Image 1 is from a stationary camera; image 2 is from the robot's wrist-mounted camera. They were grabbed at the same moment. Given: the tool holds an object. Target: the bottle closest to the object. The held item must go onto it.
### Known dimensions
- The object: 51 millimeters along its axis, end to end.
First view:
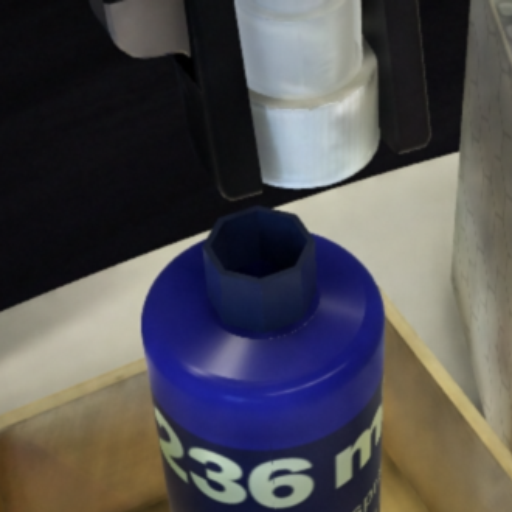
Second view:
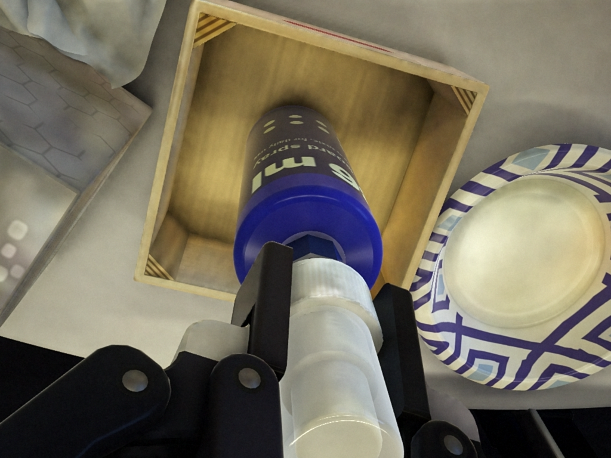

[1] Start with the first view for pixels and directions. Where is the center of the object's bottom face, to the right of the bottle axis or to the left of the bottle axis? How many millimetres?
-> 9 mm right
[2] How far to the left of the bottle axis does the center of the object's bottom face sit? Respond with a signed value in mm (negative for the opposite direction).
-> -9
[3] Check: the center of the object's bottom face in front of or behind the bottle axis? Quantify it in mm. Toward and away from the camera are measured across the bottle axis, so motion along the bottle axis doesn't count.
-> 8 mm in front
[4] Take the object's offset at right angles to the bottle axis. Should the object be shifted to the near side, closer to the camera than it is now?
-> No
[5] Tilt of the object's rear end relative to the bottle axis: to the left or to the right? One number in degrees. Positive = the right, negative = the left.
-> -1
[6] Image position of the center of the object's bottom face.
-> [302, 136]
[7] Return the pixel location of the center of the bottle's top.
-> [259, 243]
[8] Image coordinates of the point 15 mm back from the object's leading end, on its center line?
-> [297, 68]
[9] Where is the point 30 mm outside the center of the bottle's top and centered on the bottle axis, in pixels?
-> [251, 125]
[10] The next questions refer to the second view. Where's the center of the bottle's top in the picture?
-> [312, 285]
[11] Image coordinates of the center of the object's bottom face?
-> [315, 307]
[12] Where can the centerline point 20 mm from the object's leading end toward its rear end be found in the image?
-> [324, 356]
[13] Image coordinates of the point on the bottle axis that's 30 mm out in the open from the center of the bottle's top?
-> [320, 340]
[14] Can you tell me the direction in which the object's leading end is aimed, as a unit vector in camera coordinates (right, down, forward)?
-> [-0.07, -0.40, 0.91]
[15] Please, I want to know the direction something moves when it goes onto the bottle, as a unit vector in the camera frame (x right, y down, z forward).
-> [-0.06, -0.39, 0.92]
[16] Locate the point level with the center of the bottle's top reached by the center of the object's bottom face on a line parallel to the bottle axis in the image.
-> [307, 251]
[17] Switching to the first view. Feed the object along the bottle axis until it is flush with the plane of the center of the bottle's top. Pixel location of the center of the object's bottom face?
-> [306, 269]
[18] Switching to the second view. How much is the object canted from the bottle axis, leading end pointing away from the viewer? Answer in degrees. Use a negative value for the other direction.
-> -1
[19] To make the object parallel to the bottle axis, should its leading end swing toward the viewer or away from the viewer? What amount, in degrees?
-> 1 degree away
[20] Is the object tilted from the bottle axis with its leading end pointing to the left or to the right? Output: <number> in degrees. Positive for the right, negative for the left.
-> -1
